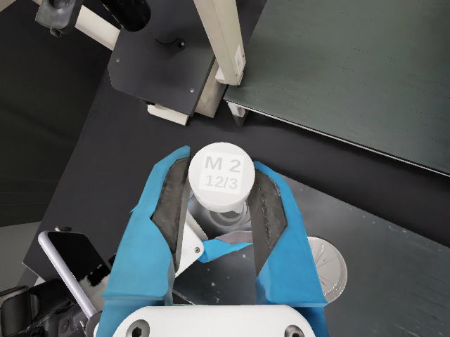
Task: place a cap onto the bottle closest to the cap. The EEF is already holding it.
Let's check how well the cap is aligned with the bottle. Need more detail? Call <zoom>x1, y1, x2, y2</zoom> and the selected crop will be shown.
<zoom>160, 120, 300, 260</zoom>
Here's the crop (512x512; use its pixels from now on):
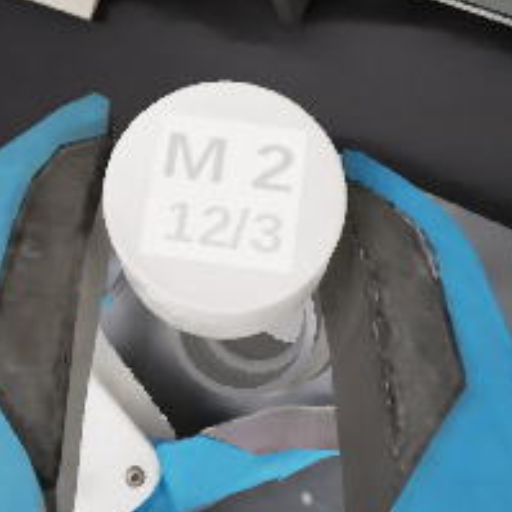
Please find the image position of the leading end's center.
(224, 230)
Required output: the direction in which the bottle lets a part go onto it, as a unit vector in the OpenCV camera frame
[0.17, 0.09, 0.98]
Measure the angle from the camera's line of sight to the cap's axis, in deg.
14
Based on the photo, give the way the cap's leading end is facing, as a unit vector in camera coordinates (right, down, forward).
[-0.02, 0.31, 0.95]
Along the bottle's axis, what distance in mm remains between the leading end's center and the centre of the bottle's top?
Can't tell exactly when looking along the axis: about 20 to 39 mm. A side view would help.
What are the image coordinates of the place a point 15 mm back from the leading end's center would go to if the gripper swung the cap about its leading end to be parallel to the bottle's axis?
(209, 229)
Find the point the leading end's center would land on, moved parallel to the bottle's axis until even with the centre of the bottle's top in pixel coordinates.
(249, 233)
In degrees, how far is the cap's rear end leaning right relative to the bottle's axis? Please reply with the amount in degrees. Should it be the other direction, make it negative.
10
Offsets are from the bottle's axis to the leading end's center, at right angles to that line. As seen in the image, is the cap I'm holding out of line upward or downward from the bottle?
upward
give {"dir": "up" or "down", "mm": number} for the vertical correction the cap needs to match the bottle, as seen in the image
{"dir": "down", "mm": 21}
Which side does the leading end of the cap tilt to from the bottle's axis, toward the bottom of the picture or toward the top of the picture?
Down
